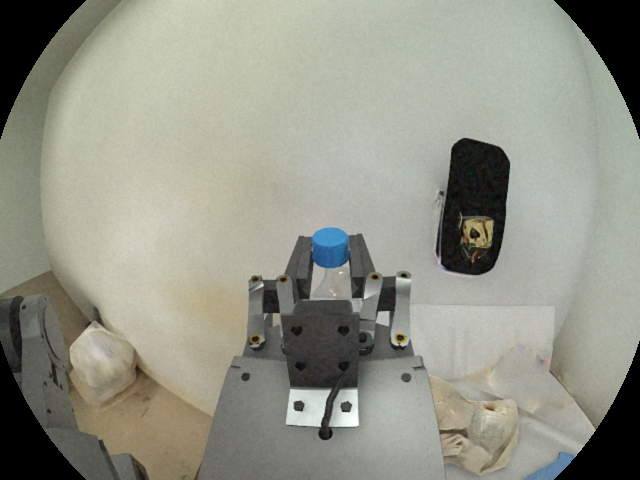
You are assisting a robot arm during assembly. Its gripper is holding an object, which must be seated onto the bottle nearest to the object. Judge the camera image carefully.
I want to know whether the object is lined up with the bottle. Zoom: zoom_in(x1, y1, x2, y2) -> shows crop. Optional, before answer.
zoom_in(280, 200, 380, 300)
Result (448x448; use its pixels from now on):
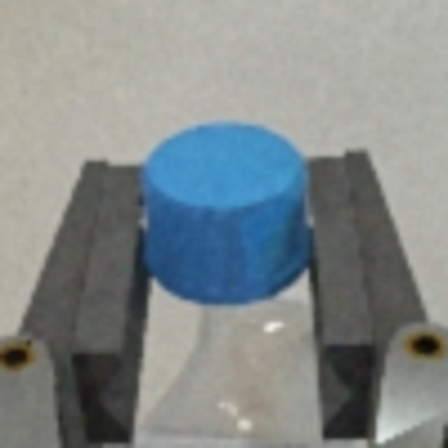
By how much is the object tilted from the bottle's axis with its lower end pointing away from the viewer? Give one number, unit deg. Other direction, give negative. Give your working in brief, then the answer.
If it were straight, the object would be seen about 72° from end-on
It's seen about 51° from end-on
Its tail end leans 72 - 51 = 21° toward the viewer, so its lower end points away from the viewer
=> +21
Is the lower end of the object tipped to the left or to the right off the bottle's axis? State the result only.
right
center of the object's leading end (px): (228, 250)
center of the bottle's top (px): (267, 302)
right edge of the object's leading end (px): (311, 252)
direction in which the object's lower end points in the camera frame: [0.07, 0.82, 0.57]
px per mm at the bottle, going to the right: 5.2
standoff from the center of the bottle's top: 7.5 mm
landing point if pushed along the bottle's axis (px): (224, 286)
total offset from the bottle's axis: 11.1 mm
